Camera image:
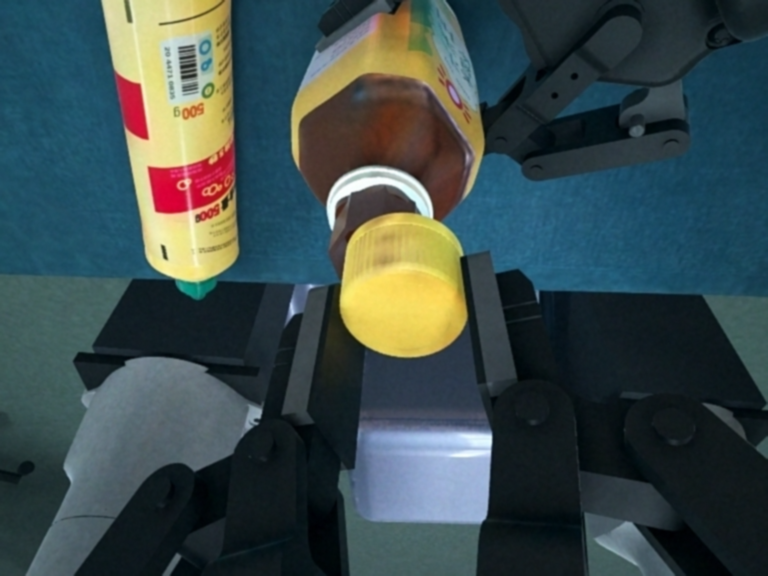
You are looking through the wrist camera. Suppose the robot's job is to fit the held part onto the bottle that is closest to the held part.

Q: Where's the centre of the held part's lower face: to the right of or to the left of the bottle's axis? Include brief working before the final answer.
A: Leading end at (403, 262), bottle at (375, 259)
Gap along the axis ≈ 3.2 mm
Pushed straight on, it lands at (403, 254)
Its miss has a component of 27.4 px right
Scale that way ≈ 3.92 px/mm
Offset = 27.4 / 3.92 = 7.0 mm
Answer: Right
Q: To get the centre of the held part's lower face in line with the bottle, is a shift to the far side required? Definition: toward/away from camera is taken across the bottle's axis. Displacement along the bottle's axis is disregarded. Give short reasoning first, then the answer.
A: Leading end at (403, 262), bottle at (375, 259)
Gap along the axis ≈ 3.2 mm
Pushed straight on, it lands at (403, 254)
Its miss has a component of 6.5 px to the near side
Scale that way ≈ 3.06 px/mm
Offset = 6.5 / 3.06 = 2.1 mm
Answer: Yes
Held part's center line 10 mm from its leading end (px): (402, 289)
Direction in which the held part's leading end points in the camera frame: [0.04, -0.68, 0.74]
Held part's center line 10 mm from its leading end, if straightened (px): (402, 289)
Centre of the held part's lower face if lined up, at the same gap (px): (375, 267)
